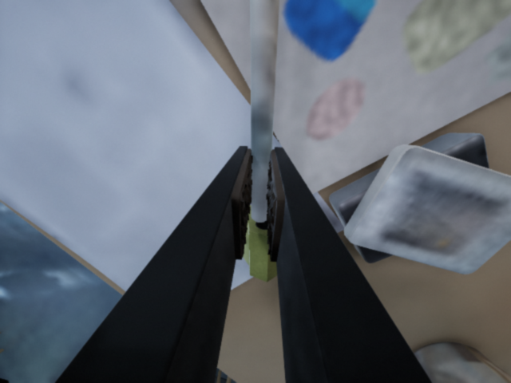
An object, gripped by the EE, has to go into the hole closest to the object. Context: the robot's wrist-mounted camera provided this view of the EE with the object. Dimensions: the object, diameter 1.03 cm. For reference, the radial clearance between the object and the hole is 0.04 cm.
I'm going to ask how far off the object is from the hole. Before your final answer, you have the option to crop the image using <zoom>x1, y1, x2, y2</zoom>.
<zoom>220, 160, 320, 260</zoom>
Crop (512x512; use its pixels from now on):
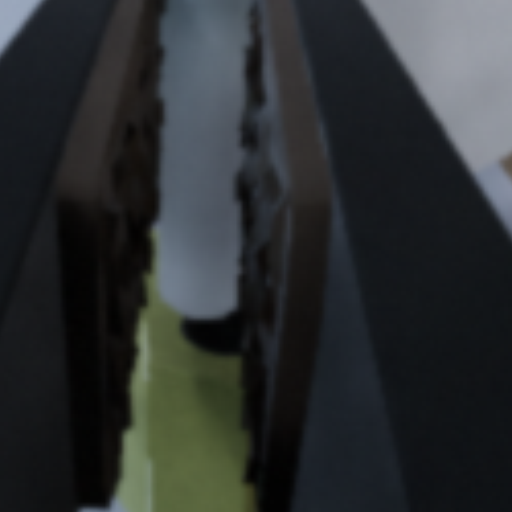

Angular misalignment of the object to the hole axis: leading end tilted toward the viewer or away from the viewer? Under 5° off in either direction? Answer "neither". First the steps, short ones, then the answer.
Leading end at (203, 304)
30 mm back along its center line: (208, 46)
If it were straight, that would be at (206, 43)
The difference has a component of 2.2 px toward the viewer
At about 2.34 px/mm, that's 2.2 / 2.34 = 0.9 mm
Its back end leans asin(0.9 / 30) = 2° that way, so its leading end points away from the viewer
=> neither

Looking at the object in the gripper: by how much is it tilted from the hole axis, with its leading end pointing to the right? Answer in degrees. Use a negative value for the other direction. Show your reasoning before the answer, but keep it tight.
Leading end at (203, 304)
30 mm back along its center line: (208, 46)
If it were straight, that would be at (206, 43)
The difference has a component of 2.5 px to the right
At about 10.1 px/mm, that's 2.5 / 10.1 = 0.2 mm
Its back end leans asin(0.2 / 30) = 0° that way
=> 0
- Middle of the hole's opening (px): (231, 326)
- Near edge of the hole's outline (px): (231, 354)
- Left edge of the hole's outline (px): (183, 324)
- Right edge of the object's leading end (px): (244, 305)
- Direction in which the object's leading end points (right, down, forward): [-0.01, 0.92, 0.39]
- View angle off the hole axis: 57°
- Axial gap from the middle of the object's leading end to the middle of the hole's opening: 2.8 mm
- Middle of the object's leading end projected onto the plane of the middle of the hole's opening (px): (202, 325)
